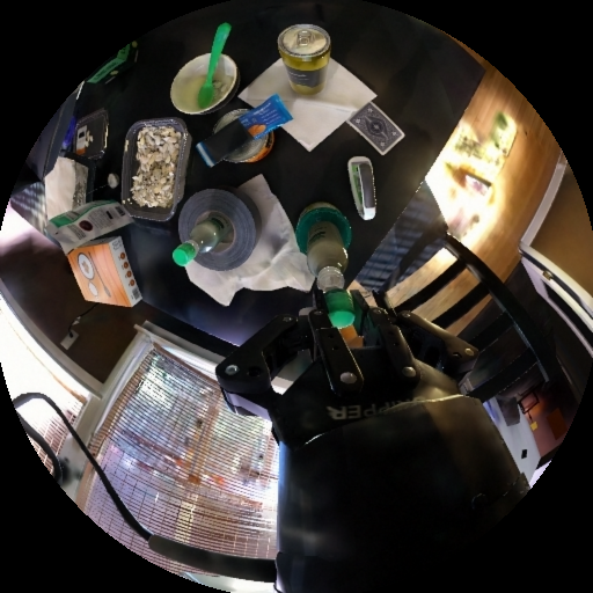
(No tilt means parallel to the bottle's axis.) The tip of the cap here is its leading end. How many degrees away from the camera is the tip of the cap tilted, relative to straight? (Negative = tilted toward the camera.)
-15°
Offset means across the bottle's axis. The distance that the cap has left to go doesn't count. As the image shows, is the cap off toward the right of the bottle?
Yes
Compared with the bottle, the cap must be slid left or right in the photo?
Left
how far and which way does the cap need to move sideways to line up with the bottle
2.8 mm left
